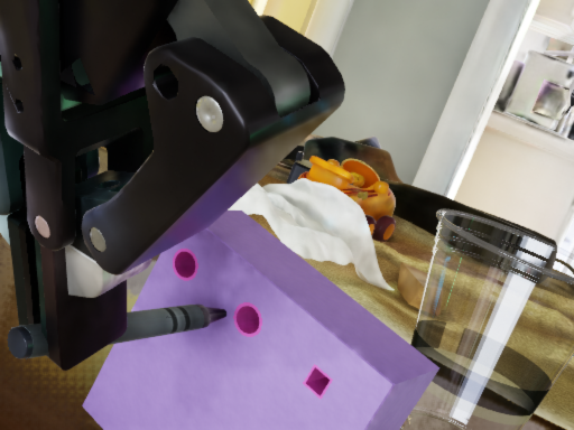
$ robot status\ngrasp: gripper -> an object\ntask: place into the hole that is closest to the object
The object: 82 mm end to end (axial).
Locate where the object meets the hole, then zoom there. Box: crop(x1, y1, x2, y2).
crop(160, 240, 300, 380)
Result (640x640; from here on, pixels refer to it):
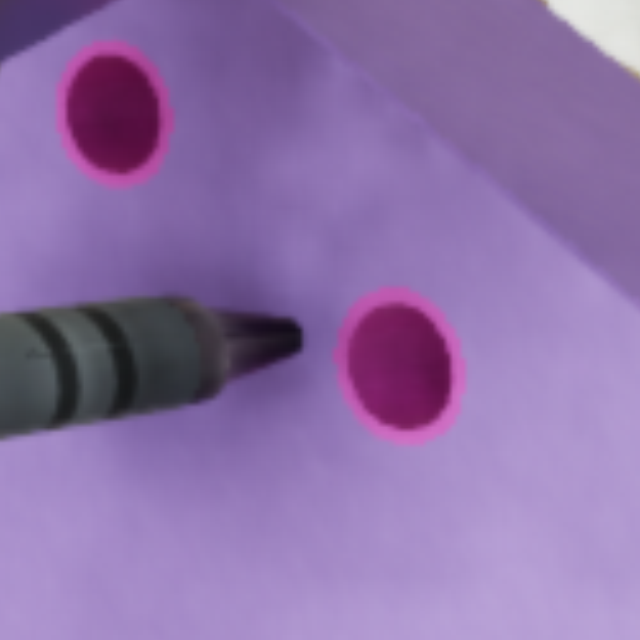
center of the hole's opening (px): (399, 368)
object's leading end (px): (293, 335)
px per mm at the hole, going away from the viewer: 11.8
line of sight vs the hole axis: 35.5°
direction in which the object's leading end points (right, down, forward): [0.55, 0.00, 0.83]
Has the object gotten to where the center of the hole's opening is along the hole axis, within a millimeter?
yes
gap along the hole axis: 0 mm
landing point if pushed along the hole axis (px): (295, 335)
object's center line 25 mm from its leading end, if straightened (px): (62, 367)
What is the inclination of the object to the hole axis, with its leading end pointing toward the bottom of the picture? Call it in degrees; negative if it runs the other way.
-0.7
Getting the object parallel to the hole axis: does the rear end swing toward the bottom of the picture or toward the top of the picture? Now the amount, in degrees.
up, 0.7°
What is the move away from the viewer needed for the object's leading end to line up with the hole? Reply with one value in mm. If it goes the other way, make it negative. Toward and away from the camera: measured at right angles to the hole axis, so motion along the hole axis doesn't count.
-9
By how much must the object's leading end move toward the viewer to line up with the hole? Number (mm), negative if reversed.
9
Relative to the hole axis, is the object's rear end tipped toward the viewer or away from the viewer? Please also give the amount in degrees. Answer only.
away, 1.3°
